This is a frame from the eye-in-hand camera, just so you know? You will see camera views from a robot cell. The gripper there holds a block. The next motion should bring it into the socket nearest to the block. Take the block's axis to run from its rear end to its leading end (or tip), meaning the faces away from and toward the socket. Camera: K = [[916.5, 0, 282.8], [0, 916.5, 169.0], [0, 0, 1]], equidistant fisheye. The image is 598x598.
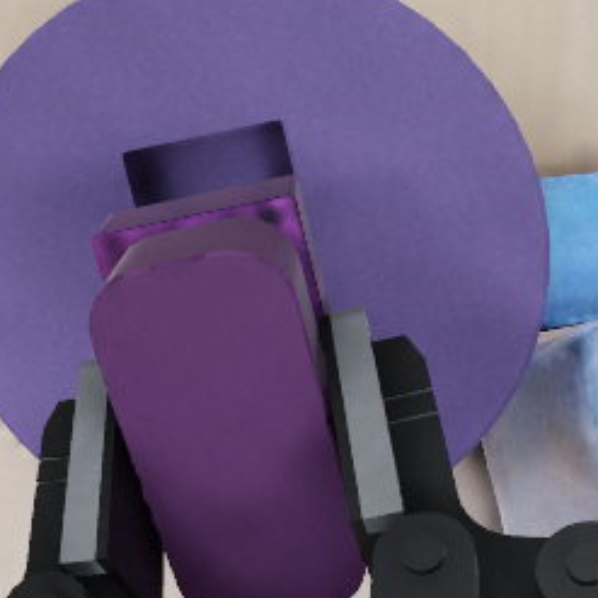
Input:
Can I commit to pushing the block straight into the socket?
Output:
No. Shift the block 6.0 mm left and 3.3 mm farther from the camera. Then push it straight in.

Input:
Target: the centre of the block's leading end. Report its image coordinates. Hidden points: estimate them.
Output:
(248, 366)

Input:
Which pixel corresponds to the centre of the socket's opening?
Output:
(236, 280)

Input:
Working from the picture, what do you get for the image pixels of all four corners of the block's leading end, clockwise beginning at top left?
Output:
(110, 212), (297, 170), (375, 499), (207, 529)

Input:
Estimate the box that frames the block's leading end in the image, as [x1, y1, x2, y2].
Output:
[110, 170, 375, 529]

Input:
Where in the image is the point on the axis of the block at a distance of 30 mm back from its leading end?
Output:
(234, 452)

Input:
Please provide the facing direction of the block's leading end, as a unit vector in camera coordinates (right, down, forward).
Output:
[0.03, -0.21, 0.98]

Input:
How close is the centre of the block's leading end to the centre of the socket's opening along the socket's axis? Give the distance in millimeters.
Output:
51.2 mm

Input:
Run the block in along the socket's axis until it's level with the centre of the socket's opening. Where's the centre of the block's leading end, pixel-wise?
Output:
(265, 272)

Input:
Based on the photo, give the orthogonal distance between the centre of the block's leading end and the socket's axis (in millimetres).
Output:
6.9 mm
